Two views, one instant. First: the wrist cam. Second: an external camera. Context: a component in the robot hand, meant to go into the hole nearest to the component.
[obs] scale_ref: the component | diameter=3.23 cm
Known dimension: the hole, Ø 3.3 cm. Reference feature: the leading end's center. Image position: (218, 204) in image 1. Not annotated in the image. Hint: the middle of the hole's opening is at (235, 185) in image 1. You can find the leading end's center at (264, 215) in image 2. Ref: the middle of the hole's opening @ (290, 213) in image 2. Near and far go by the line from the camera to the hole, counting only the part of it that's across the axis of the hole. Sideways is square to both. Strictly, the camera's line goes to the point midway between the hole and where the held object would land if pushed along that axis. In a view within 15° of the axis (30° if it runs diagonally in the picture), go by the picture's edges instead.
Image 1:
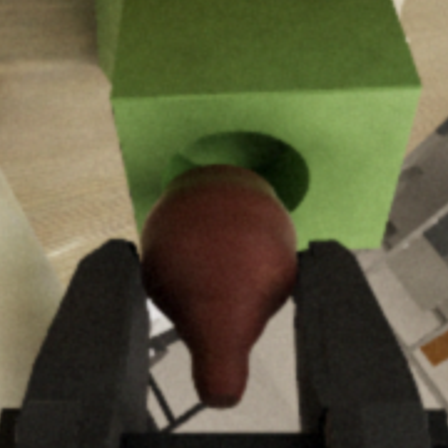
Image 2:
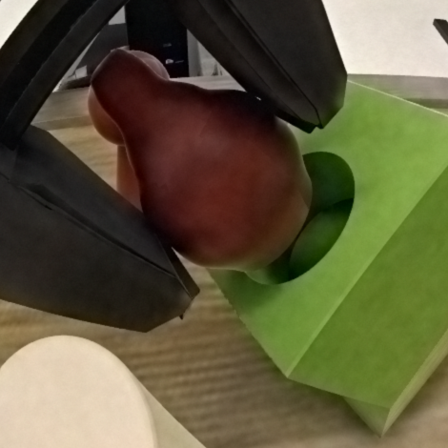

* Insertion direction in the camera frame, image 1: [0.00, -0.76, 0.65]
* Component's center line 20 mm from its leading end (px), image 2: (198, 158)
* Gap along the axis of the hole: 5 mm
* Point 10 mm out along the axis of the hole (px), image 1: (237, 220)
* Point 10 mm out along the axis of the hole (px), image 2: (262, 187)
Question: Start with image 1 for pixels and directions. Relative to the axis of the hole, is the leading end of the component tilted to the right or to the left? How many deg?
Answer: 0 degrees
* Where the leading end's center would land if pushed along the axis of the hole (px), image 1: (217, 186)
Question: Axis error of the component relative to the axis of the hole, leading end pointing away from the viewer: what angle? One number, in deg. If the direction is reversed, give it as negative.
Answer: 1
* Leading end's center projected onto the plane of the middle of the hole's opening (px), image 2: (280, 228)
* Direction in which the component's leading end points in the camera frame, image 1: [0.01, -0.75, 0.66]
